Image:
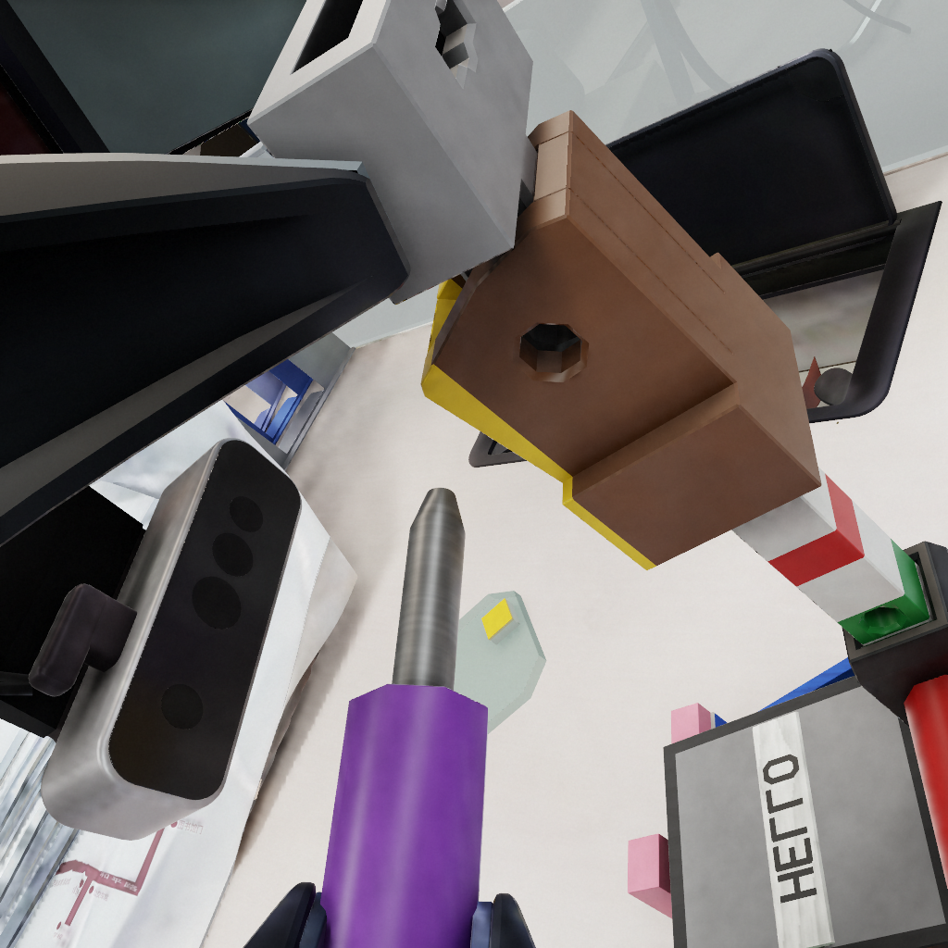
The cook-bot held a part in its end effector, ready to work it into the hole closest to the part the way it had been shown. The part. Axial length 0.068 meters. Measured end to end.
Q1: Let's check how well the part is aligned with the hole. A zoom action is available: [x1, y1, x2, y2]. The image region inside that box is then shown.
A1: [190, 250, 720, 780]
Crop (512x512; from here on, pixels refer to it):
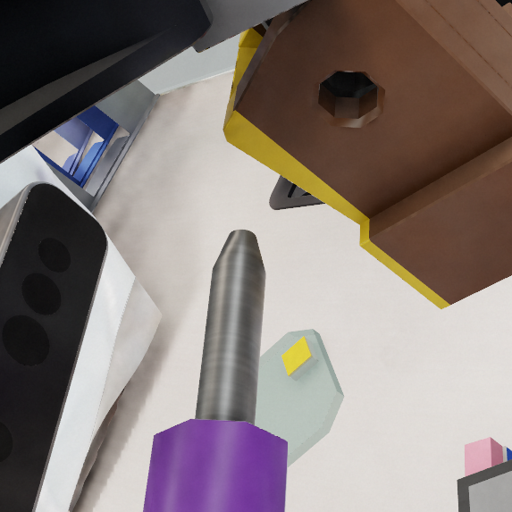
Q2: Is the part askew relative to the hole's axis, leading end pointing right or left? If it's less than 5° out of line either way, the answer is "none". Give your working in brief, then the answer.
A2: Leading end at (242, 235)
30 mm back along its center line: (222, 447)
If it were straight, that would be at (214, 433)
The difference has a component of 8.3 px right
At about 8.84 px/mm, that's 8.3 / 8.84 = 0.9 mm
Its rear end leans asin(0.9 / 30) = 2° that way, so its leading end points left
Answer: none
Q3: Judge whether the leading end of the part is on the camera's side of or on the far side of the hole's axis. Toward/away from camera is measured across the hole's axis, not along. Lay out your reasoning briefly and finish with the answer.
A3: Leading end at (242, 235), hole at (347, 99)
Gap along the axis ≈ 8.1 mm
Pushed straight in, it lands at (248, 193)
Its miss has a component of 103.0 px away from the camera
Scale that way ≈ 5.62 px/mm
Offset = 103.0 / 5.62 = 18.3 mm
Answer: Far side
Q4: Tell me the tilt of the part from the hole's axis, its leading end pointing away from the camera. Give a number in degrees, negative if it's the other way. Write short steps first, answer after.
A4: If it were straight, the part would be seen about 48° from end-on
It's seen about 54° from end-on
Its rear end leans 54 - 48 = 6° away from the camera, so its leading end points towards the camera
Answer: -6
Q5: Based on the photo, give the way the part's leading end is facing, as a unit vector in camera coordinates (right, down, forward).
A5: [0.06, -0.79, 0.60]
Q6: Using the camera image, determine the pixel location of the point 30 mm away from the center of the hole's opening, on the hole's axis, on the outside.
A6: (338, 284)
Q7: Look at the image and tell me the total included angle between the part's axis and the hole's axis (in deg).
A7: 6°
